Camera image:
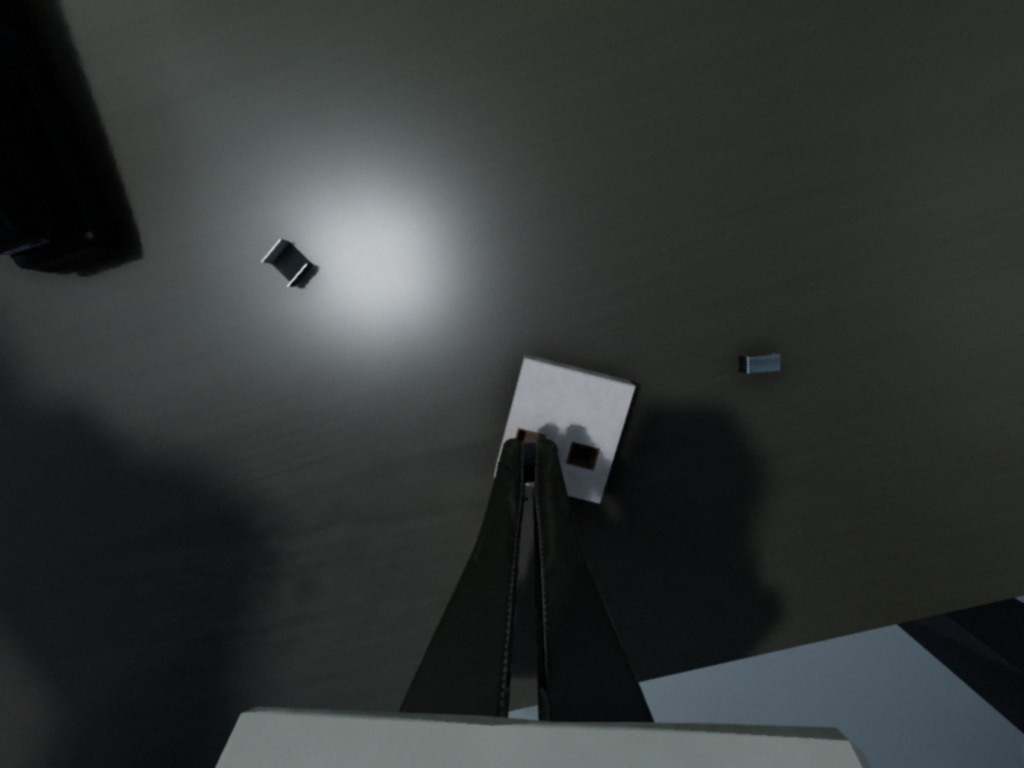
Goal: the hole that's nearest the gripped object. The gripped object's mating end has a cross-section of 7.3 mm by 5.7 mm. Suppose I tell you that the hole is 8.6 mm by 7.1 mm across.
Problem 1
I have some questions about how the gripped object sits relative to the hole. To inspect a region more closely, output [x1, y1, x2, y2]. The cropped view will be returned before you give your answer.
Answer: [480, 380, 590, 490]
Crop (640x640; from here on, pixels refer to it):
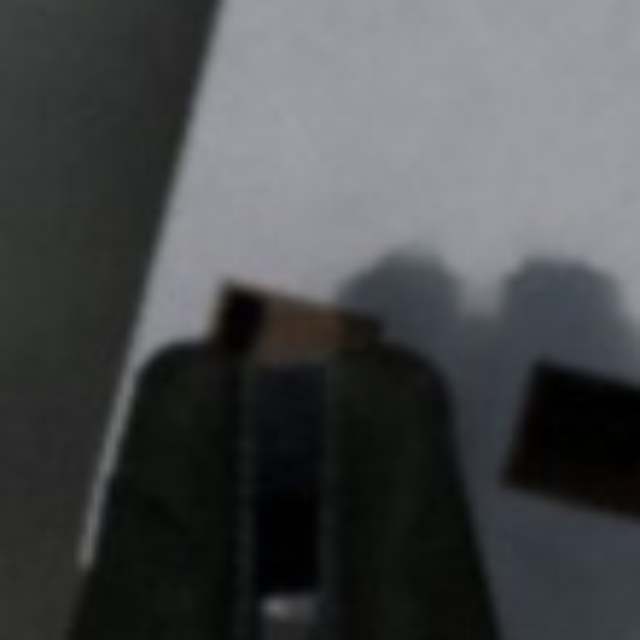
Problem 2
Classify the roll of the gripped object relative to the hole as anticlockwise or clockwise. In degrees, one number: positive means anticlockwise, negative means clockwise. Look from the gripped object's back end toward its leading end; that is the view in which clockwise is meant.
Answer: 25
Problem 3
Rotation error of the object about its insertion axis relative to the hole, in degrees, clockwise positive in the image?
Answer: -25
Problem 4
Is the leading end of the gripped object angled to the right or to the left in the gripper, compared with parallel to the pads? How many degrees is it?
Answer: 0 degrees
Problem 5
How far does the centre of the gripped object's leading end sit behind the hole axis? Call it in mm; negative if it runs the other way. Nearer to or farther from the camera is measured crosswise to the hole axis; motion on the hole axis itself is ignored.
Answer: -3
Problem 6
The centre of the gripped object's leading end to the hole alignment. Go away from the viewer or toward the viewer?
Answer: Away
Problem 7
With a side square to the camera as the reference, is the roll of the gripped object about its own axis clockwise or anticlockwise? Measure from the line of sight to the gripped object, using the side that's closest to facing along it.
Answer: Anticlockwise
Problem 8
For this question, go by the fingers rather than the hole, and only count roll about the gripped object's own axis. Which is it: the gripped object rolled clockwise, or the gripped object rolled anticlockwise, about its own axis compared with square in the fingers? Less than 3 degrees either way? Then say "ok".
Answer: Anticlockwise
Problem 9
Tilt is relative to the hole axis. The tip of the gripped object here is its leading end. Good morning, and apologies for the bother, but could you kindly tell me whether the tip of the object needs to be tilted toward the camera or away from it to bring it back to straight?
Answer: Away
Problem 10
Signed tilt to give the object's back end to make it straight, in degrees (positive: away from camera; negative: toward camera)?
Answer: -15°
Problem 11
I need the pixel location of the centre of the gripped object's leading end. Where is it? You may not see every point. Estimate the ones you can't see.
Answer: [288, 406]
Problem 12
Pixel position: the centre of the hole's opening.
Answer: [286, 364]
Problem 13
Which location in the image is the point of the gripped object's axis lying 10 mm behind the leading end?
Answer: [286, 520]
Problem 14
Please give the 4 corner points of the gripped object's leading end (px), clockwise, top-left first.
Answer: [209, 372], [349, 352], [367, 440], [229, 459]
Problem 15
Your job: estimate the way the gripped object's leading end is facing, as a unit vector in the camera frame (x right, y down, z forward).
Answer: [0.04, -0.42, 0.91]
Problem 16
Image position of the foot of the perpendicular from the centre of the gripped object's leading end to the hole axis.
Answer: [286, 466]
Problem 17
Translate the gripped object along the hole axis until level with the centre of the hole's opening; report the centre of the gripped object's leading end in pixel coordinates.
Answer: [288, 310]
